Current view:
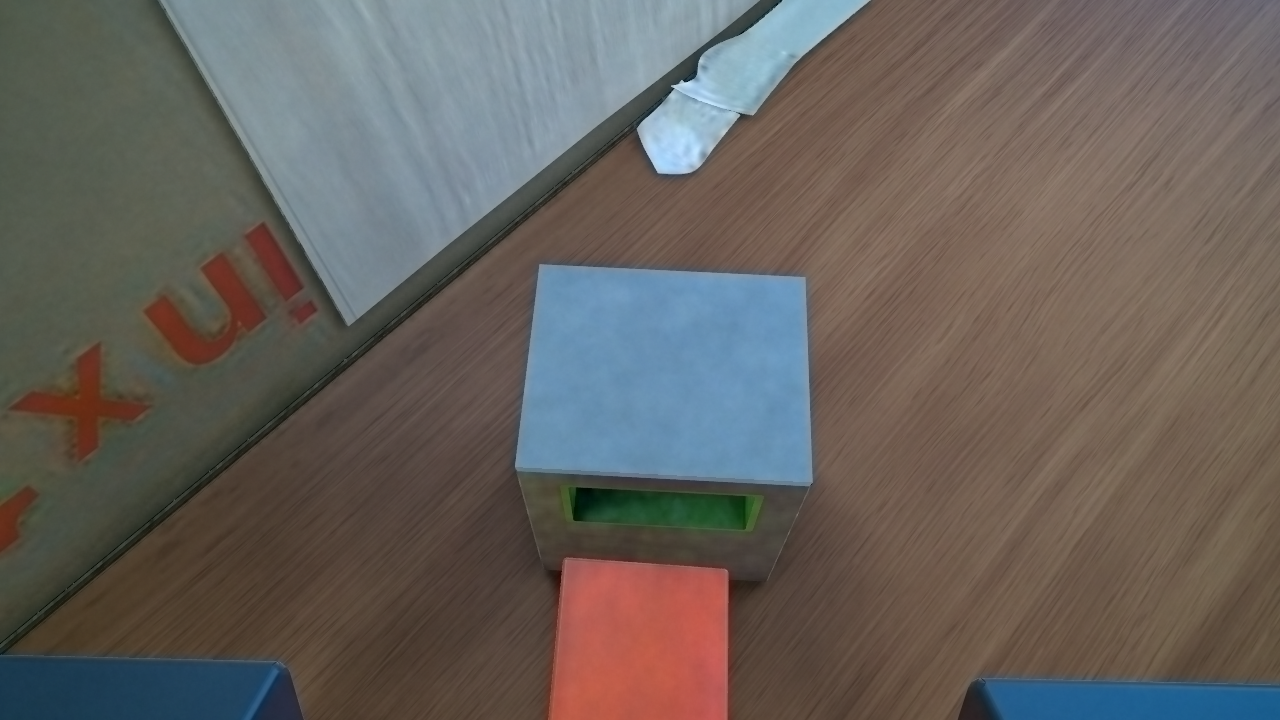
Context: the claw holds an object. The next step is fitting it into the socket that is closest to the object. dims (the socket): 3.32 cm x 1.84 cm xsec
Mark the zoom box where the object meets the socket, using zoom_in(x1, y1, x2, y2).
zoom_in(450, 270, 900, 720)
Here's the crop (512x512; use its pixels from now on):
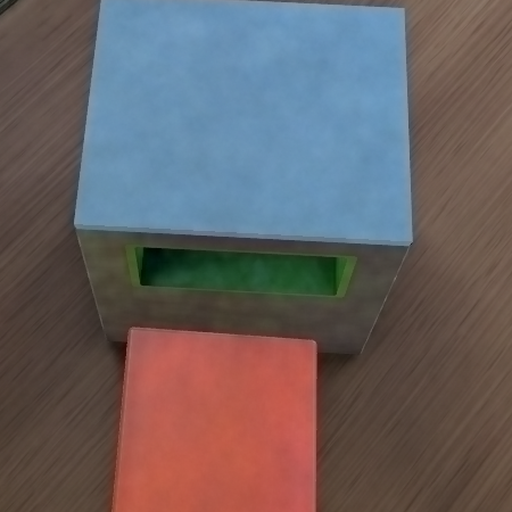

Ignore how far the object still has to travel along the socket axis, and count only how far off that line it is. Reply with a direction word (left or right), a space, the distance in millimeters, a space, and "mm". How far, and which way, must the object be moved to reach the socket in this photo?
right 2.5 mm

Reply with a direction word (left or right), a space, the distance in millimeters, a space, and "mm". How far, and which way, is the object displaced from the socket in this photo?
left 2.5 mm

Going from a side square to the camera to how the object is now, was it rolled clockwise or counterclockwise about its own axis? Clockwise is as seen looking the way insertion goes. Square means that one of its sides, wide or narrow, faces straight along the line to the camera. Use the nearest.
Clockwise

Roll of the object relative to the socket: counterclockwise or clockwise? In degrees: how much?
Clockwise, 3.7°

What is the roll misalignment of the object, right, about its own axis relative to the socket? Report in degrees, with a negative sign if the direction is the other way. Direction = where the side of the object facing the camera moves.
3.7

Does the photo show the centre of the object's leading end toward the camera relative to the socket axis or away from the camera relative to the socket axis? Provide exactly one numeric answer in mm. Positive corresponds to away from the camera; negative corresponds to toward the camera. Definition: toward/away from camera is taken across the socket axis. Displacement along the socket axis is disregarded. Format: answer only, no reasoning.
-3.0

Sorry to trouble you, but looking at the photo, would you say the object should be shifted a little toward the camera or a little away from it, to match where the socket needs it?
away

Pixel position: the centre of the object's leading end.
[220, 345]

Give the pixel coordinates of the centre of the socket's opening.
[239, 272]

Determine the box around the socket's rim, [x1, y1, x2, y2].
[134, 246, 348, 295]

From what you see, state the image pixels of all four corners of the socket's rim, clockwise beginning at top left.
[134, 246], [348, 257], [335, 295], [140, 285]

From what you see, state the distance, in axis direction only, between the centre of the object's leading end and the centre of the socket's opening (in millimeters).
13.1 mm

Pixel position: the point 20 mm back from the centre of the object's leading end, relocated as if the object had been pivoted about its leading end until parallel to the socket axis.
[213, 481]

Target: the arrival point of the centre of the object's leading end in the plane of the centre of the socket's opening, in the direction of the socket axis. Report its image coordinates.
[224, 265]
